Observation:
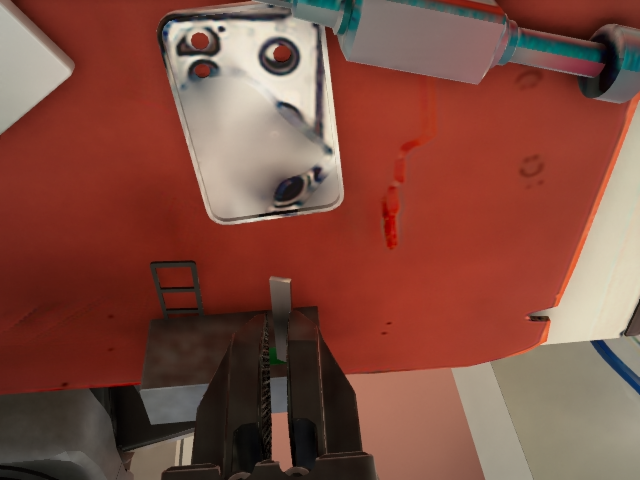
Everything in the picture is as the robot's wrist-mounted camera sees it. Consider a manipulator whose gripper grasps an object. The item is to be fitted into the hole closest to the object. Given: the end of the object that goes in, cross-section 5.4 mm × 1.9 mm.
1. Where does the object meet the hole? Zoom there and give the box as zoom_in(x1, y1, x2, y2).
zoom_in(220, 270, 380, 430)
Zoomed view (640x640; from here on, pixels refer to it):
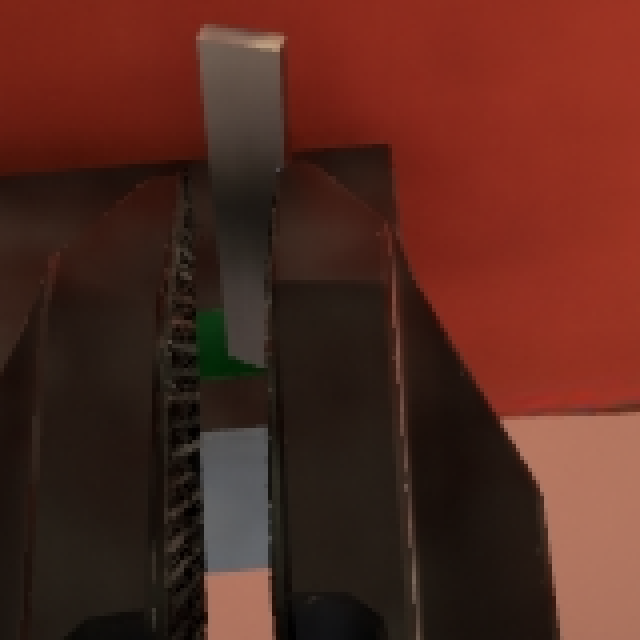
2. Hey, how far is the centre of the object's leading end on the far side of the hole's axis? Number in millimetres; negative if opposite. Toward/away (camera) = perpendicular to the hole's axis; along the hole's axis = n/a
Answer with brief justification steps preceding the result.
Leading end at (268, 368), hole at (215, 344)
Gap along the axis ≈ 2.5 mm
Pushed straight in, it lands at (270, 388)
Its miss has a component of 49.6 px towards the camera
Scale that way ≈ 10.24 px/mm
Offset = 49.6 / 10.24 = 4.8 mm
Final answer: -4.8
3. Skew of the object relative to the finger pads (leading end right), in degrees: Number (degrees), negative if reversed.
-1
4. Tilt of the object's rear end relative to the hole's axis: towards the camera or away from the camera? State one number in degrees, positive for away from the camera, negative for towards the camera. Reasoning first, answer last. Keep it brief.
If it were straight, the object would be seen about 38° from end-on
It's seen about 47° from end-on
Its rear end leans 47 - 38 = 9° away from the camera, so its leading end points towards the camera
Final answer: 9
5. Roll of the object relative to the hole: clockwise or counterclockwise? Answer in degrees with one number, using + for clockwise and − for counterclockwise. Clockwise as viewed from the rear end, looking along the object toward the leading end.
16
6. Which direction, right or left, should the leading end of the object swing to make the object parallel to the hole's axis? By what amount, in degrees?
Right, 1°
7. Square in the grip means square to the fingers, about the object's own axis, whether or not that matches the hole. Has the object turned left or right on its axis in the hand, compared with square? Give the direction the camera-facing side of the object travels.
Left
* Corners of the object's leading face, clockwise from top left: (242, 356), (300, 363), (295, 380), (236, 373)
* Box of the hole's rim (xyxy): [152, 308, 279, 381]
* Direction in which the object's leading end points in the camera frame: [0.02, 0.85, 0.52]
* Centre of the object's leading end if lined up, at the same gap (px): (213, 324)
